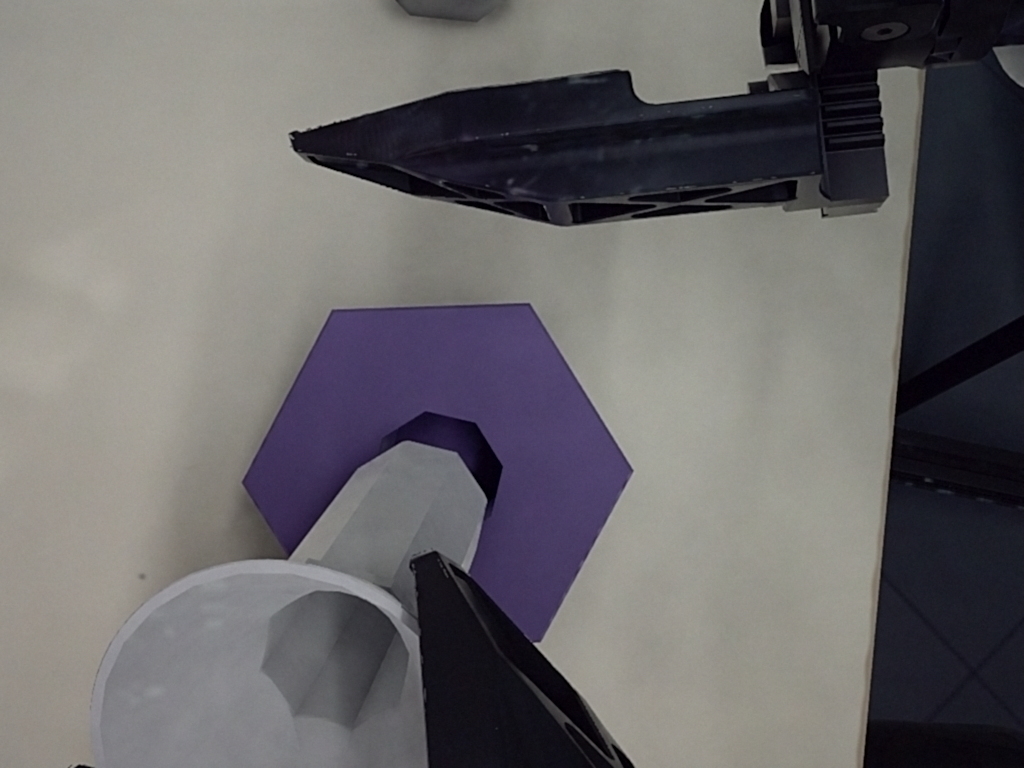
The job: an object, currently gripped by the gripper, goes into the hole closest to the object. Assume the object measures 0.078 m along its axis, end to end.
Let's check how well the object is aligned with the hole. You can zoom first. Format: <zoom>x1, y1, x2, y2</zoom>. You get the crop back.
<zoom>130, 258, 640, 768</zoom>
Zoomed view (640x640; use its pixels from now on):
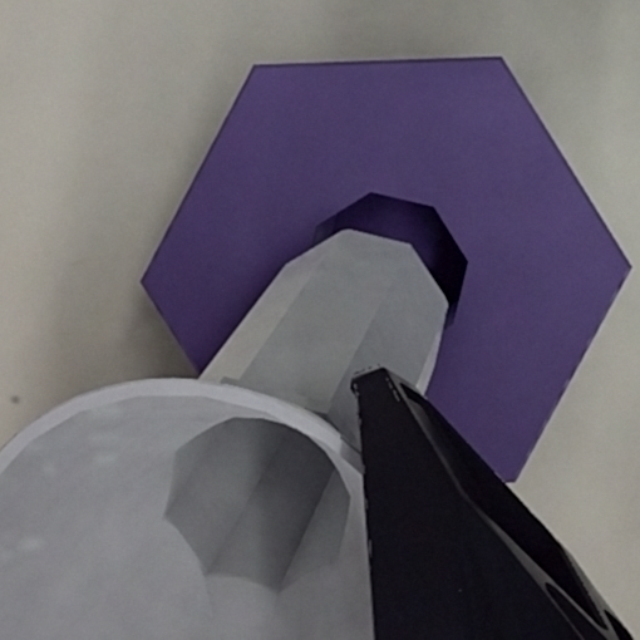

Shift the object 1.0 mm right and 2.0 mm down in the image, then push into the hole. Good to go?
Not yet. That move goes the wrong way. Tilt the object's tail end 5.1° right and 11.5° up in the image, pivoting on its leading end. Shift the object 1.0 mm right and 2.0 mm up in the image. Then push it straight in.

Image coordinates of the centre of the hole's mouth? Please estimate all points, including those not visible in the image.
[384, 275]

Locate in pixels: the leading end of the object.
[365, 305]

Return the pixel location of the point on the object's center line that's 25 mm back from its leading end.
[327, 376]

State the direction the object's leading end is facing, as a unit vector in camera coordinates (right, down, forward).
[0.11, -0.24, 0.96]

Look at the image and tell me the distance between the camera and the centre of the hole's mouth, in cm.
21.6 cm

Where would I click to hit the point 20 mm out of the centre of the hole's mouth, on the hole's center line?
[371, 293]

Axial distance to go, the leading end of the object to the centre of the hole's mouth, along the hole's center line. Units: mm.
Can't tell exactly when looking along the axis: about 2 to 24 mm. A look from the side would settle it.

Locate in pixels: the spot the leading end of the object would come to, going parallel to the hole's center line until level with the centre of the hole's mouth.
[377, 288]

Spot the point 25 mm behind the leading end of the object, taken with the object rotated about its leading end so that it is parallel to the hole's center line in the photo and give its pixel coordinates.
[344, 336]
